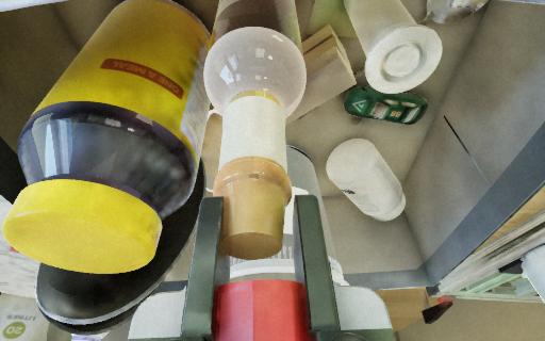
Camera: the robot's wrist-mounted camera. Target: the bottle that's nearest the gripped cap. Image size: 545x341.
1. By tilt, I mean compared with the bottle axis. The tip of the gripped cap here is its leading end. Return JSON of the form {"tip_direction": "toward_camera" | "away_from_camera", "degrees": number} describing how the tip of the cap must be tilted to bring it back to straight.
{"tip_direction": "away_from_camera", "degrees": 9}
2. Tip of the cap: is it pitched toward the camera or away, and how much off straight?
Toward, 9°
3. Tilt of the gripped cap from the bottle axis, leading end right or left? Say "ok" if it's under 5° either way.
ok
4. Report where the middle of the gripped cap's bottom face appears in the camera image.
(261, 287)
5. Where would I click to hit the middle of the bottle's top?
(251, 247)
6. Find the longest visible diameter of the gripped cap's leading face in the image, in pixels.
88 px
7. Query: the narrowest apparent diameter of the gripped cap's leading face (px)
16 px
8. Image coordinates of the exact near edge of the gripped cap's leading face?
(262, 278)
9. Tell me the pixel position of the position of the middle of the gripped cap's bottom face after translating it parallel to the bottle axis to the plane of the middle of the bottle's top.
(261, 247)
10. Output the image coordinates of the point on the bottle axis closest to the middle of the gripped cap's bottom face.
(250, 287)
